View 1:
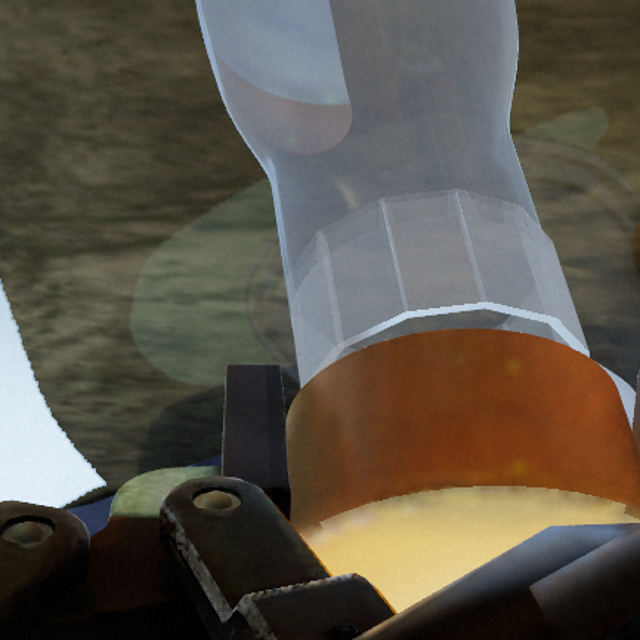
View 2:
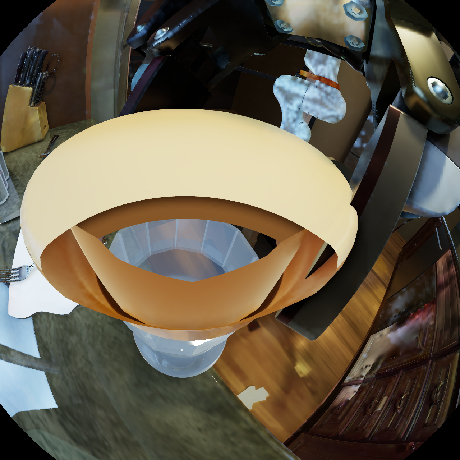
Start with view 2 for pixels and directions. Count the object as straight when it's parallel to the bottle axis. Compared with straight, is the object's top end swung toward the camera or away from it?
The top end is swung away from the camera.

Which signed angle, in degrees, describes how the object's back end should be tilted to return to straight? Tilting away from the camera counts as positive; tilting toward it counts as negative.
-2°

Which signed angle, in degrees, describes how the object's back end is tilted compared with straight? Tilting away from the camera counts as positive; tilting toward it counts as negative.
+2°

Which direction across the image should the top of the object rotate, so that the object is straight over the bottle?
Right

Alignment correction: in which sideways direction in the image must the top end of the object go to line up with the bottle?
Right

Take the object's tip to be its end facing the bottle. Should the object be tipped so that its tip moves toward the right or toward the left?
Its tip should move toward the left.

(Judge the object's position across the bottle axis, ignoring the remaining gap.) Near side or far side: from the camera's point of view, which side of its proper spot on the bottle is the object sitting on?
Far side

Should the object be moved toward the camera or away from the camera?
toward the camera
